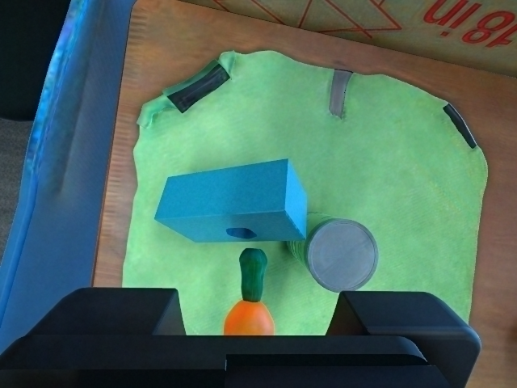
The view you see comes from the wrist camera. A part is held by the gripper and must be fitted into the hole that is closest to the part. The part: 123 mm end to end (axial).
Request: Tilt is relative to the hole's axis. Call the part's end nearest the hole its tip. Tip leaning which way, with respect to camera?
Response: Toward the camera.
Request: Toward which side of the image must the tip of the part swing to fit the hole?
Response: Right
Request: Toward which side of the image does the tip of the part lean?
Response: Left
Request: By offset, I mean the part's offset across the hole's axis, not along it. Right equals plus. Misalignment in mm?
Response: 9 mm
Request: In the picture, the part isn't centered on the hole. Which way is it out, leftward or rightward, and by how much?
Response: Rightward, 9 mm
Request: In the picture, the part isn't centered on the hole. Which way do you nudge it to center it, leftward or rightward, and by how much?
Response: Leftward, 9 mm
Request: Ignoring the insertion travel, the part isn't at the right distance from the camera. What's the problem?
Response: It's too far from the camera.
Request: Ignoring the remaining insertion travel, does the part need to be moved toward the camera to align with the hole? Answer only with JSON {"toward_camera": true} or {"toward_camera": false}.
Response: {"toward_camera": true}
